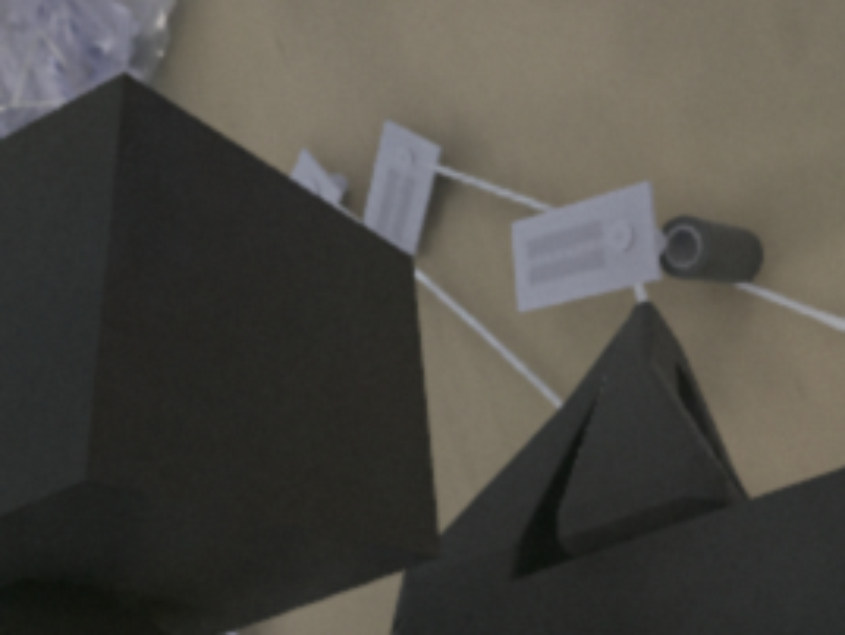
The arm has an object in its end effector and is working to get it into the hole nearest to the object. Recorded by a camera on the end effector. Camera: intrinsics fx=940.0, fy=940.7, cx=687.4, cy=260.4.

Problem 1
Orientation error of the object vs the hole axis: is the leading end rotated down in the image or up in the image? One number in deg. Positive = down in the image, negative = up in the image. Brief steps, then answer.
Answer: Leading end at (654, 243)
10 mm back along its center line: (625, 237)
If it were straight, that would be at (629, 239)
The difference has a component of 0.9 px up in the image
At about 4.91 px/mm, that's 0.9 / 4.91 = 0.2 mm
Its back end leans asin(0.2 / 10) = 1° that way, so its leading end points down in the image
Final answer: 1
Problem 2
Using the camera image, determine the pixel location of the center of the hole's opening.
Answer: (682, 246)
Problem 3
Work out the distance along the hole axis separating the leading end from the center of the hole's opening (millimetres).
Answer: 11.5 mm
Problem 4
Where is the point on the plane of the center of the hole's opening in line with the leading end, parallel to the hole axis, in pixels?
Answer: (680, 247)
